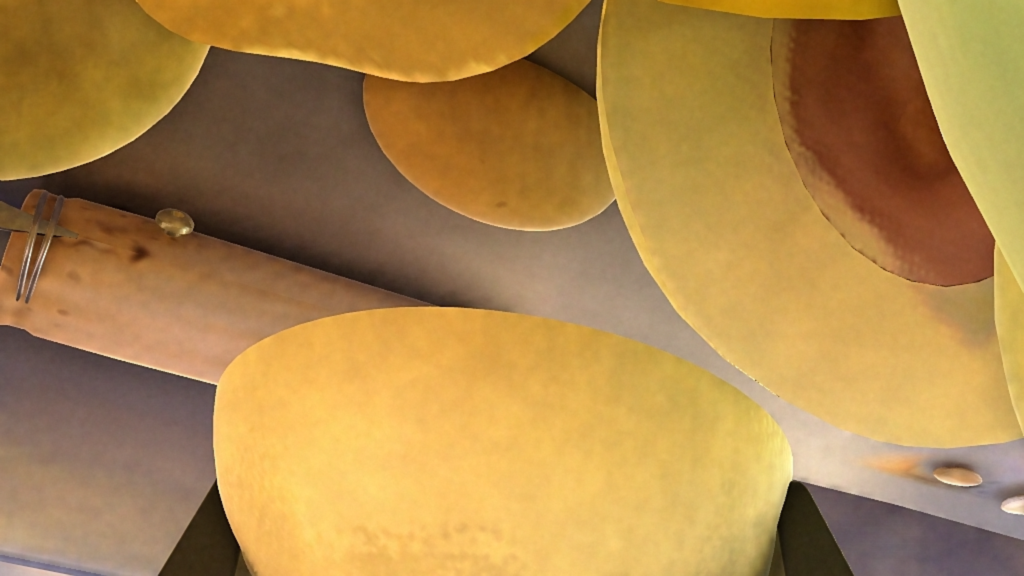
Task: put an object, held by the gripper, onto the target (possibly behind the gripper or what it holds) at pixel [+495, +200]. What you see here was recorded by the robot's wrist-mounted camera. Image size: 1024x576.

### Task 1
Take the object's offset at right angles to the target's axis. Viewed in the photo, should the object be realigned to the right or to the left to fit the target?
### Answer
Left
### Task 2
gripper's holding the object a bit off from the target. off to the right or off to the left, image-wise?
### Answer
to the right
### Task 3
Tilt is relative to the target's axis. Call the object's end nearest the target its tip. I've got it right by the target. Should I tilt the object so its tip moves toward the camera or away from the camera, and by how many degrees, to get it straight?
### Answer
Tip toward the camera, 3°
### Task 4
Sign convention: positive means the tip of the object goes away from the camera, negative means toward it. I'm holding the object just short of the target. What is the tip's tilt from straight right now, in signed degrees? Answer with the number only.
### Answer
3
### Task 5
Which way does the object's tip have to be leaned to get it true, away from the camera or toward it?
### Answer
Toward
